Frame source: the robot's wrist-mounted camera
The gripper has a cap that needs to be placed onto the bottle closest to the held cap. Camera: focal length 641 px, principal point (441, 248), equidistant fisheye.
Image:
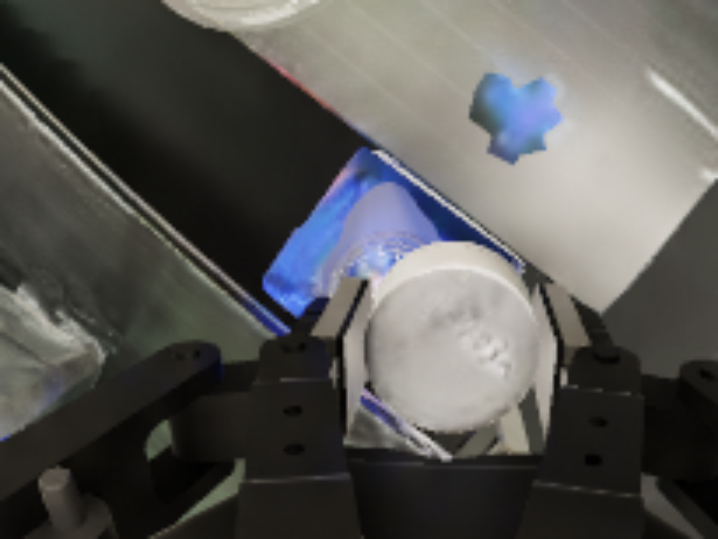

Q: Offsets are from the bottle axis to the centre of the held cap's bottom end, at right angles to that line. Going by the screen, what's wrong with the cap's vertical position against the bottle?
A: It's high
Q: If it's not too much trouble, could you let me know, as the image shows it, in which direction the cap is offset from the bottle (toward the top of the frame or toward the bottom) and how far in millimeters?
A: Toward the top of the frame, 2 mm
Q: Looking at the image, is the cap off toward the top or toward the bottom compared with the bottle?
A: It's off toward the top of the image.
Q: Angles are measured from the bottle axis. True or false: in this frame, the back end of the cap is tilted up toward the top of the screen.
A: False
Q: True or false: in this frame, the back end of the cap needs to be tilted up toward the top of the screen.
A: True
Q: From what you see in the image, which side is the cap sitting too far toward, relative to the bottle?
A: The right
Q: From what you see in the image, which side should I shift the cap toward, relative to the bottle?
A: The left
